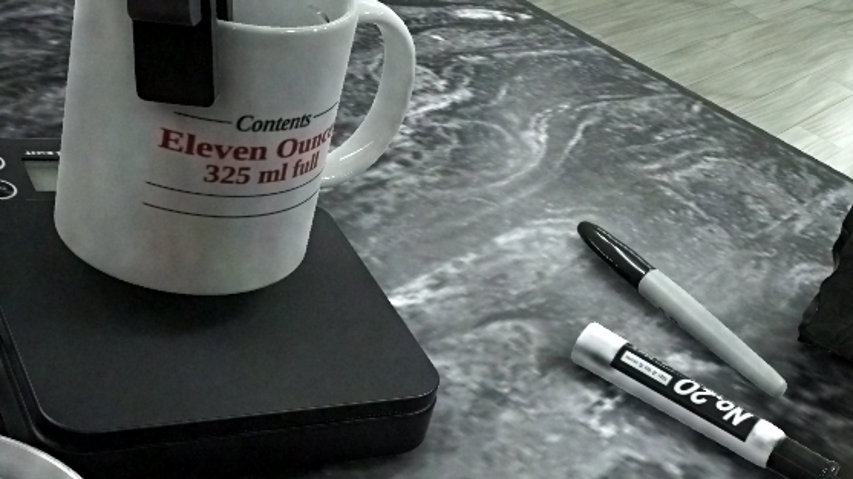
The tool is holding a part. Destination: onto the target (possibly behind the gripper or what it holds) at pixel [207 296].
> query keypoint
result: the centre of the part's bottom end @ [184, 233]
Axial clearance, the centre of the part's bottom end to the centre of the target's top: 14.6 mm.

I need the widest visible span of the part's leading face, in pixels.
252 px
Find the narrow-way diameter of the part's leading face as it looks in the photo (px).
118 px
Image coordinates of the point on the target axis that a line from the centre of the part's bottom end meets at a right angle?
[214, 261]
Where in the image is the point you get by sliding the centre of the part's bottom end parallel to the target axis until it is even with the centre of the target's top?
[177, 268]
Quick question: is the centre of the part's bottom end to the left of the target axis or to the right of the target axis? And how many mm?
left, 11 mm
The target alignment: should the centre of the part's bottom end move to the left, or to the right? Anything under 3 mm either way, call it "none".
right
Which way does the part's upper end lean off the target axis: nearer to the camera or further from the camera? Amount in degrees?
further, 1.1 degrees
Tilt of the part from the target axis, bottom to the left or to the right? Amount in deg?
right, 1.0 degrees
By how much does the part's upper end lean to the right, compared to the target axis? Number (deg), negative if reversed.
-1.0
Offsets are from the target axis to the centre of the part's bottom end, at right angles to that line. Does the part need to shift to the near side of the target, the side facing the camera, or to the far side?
near
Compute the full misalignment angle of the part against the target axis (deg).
1.5 degrees
